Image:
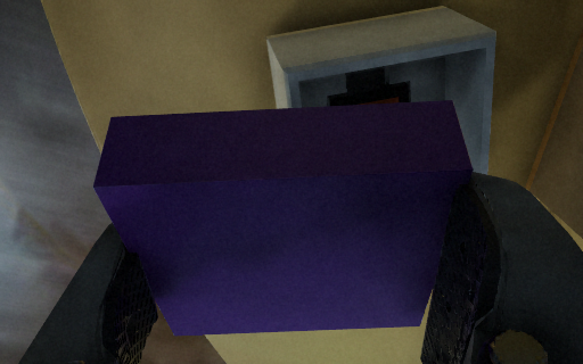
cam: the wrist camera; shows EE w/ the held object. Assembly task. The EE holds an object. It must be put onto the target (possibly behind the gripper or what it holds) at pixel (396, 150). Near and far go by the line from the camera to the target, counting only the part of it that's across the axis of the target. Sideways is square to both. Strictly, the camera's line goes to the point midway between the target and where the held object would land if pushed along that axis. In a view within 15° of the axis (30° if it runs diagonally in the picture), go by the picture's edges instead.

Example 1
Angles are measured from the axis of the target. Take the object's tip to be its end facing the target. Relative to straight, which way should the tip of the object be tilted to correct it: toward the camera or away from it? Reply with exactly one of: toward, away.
away

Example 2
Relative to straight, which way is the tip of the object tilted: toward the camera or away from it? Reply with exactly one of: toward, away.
toward

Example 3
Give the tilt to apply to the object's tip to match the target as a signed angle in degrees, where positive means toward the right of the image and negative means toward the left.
-17°

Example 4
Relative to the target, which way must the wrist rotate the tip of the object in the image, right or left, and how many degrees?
Left, 17 degrees

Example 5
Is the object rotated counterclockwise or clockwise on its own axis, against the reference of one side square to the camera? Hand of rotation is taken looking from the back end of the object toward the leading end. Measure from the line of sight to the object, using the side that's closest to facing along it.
counterclockwise

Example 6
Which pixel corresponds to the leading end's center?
[289, 207]

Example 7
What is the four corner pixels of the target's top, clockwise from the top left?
[284, 71], [499, 32], [487, 214], [309, 251]

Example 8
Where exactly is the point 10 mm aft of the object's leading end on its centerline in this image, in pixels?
[289, 242]

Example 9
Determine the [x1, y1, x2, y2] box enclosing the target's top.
[284, 32, 499, 251]

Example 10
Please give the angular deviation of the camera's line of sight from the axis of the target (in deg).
33

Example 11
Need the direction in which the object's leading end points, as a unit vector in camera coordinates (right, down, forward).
[-0.02, -0.79, 0.62]

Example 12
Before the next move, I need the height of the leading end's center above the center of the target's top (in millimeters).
22.7

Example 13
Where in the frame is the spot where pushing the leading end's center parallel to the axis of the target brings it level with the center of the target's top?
[275, 164]
